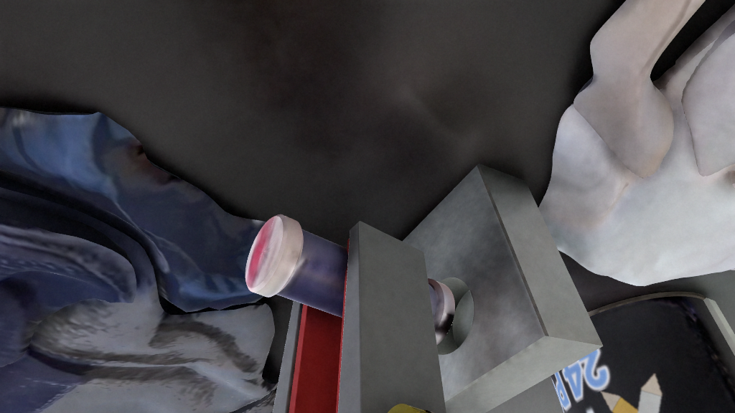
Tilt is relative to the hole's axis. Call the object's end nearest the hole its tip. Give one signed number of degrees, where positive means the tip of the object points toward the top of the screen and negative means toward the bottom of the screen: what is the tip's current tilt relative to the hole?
-5
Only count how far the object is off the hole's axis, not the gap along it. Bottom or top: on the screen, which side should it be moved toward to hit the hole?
top
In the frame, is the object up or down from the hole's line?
It's down from the line in the frame.
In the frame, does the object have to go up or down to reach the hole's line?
It has to go up in the frame.
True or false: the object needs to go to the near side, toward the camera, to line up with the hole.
False
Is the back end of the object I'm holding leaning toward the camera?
Yes.
